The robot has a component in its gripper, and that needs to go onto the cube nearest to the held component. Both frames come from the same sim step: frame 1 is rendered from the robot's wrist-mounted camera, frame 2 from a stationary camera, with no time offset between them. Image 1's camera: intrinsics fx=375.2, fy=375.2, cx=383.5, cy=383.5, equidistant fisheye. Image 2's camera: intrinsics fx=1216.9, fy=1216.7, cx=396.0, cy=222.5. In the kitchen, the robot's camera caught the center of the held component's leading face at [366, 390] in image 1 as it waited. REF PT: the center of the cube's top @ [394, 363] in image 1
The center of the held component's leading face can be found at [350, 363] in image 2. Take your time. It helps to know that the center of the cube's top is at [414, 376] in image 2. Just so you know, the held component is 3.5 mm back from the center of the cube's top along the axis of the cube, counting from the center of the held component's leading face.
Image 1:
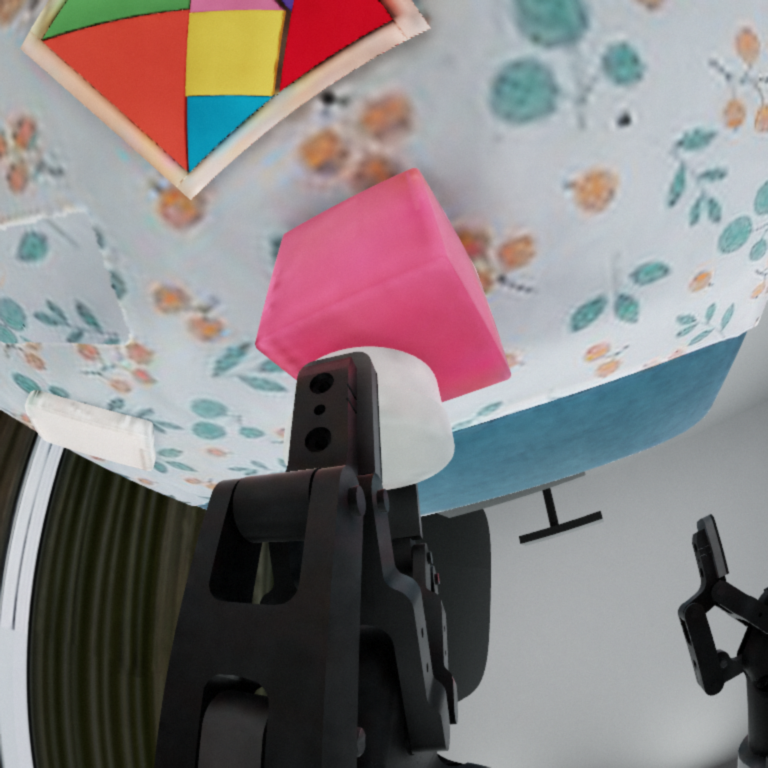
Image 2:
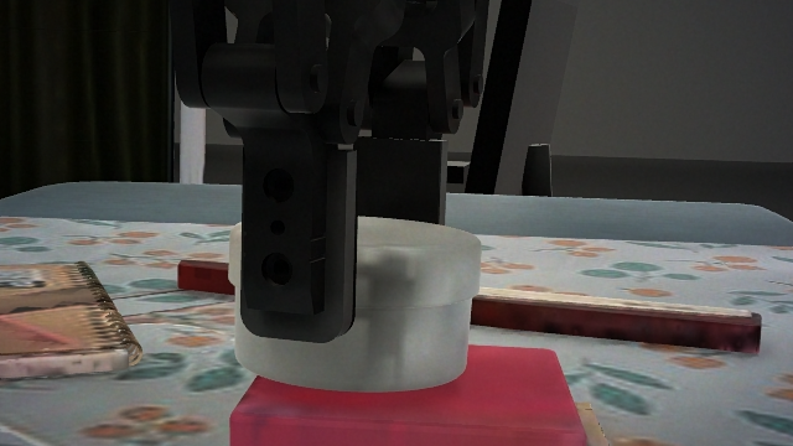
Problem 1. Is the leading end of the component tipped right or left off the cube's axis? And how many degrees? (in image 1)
0°
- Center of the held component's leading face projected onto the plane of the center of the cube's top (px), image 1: [366, 383]
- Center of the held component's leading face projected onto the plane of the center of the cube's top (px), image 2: [349, 378]
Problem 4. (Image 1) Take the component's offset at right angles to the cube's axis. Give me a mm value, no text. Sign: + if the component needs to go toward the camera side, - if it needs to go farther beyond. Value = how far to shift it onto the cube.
10.2
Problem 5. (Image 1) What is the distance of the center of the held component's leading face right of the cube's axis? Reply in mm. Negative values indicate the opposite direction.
-10.9
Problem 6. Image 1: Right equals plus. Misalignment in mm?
-10.9 mm
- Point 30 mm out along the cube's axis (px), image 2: [418, 246]
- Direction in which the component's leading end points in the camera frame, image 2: [-0.05, 0.99, 0.13]
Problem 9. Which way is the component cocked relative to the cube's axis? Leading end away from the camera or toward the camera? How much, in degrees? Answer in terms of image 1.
Away, 2°
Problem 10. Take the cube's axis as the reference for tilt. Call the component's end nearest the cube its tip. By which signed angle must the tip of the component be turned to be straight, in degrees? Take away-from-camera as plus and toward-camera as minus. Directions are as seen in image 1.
-2°
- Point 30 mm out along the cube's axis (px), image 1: [402, 438]
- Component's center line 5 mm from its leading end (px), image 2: [351, 341]
